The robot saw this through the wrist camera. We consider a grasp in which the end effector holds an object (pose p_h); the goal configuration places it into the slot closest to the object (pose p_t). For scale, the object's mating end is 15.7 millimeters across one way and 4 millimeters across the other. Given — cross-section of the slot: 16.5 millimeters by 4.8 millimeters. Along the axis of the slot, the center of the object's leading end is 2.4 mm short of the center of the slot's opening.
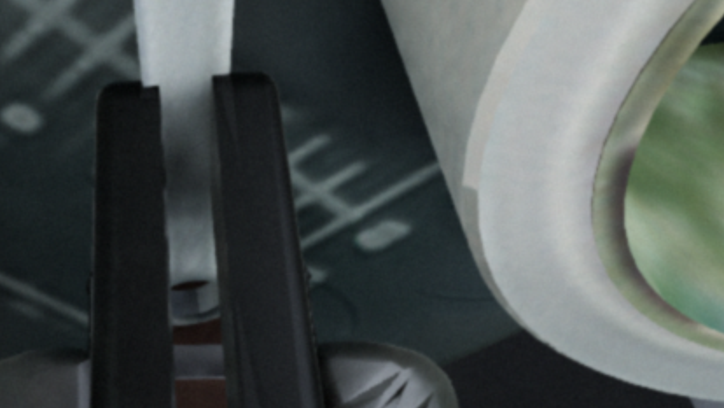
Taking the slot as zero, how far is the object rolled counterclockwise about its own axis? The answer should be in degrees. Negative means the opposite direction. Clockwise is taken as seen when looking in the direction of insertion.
5.9
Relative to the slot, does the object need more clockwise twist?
Yes.
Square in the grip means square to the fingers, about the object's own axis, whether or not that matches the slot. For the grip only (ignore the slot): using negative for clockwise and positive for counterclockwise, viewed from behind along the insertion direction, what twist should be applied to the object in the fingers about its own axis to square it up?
-5.2°
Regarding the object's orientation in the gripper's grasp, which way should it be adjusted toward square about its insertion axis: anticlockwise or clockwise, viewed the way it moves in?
Clockwise
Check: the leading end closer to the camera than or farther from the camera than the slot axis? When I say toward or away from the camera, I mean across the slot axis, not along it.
Farther
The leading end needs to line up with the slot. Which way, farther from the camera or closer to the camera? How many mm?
Closer, 6.7 mm
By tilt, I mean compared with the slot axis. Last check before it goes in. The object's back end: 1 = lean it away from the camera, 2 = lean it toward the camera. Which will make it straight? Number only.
1
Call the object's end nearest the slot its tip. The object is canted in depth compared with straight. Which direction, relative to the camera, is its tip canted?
Away from the camera
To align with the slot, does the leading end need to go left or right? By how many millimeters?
Left, 0.2 mm
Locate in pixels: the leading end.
[188, 311]
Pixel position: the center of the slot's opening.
[187, 361]
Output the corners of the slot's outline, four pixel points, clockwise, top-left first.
[132, 347], [241, 345], [244, 376], [131, 378]
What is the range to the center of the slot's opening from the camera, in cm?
13.0 cm
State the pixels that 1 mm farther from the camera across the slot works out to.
6.4
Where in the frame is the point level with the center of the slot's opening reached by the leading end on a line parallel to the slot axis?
[188, 320]
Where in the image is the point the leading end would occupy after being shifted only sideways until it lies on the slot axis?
[187, 353]
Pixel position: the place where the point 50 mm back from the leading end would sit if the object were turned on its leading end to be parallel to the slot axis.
[187, 68]
